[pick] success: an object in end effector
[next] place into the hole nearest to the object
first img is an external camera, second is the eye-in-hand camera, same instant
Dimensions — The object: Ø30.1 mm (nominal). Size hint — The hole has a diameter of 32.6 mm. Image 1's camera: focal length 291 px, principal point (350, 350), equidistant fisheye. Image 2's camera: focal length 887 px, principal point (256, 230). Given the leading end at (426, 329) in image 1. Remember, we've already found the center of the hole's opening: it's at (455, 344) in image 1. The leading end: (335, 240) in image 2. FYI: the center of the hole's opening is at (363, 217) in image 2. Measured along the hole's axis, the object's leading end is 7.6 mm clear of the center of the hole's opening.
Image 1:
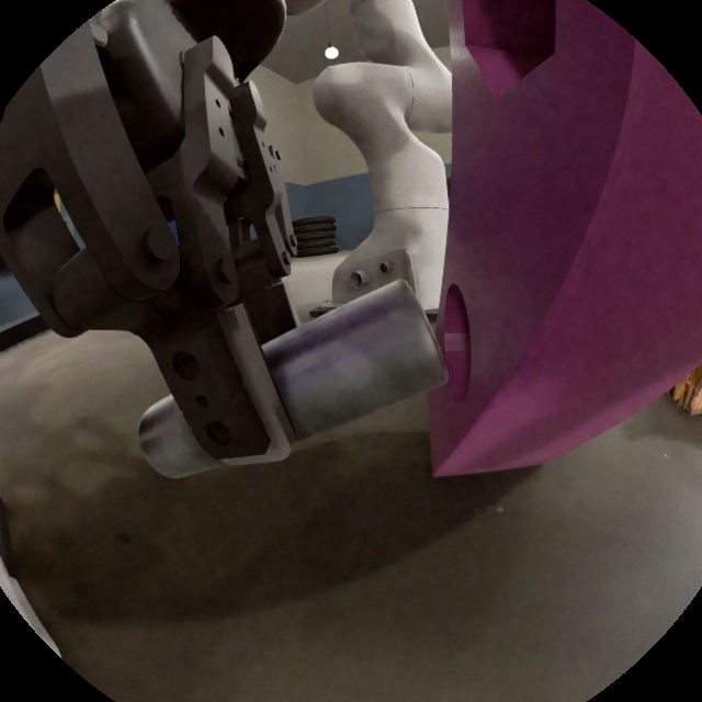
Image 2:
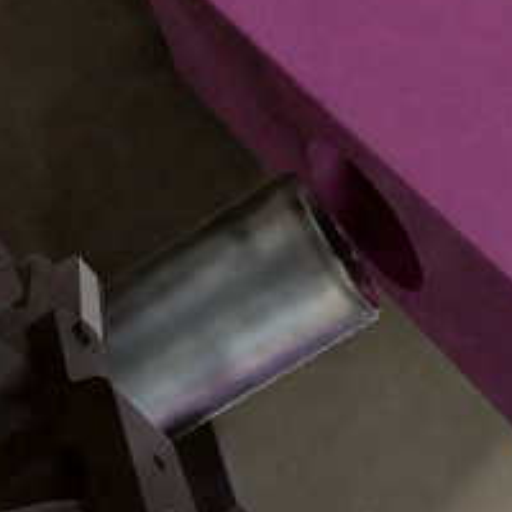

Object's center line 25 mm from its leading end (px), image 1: (342, 366)
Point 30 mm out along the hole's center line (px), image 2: (227, 315)
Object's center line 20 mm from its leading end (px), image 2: (240, 299)
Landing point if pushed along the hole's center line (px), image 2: (370, 215)
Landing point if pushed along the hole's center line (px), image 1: (454, 328)

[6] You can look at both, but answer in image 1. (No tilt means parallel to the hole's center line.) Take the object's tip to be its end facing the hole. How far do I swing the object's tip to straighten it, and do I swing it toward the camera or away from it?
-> 2°, away from the camera

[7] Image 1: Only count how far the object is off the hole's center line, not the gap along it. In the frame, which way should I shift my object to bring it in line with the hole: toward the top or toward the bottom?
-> bottom

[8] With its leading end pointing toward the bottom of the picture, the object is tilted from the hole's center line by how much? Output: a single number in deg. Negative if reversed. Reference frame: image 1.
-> -21

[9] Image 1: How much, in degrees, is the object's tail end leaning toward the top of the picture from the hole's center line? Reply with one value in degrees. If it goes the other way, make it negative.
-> -21

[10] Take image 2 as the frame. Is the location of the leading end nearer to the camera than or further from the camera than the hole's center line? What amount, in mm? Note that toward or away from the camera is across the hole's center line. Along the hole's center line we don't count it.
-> 4.3 mm nearer

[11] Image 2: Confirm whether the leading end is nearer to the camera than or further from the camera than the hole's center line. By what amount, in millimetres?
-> 4.3 mm nearer
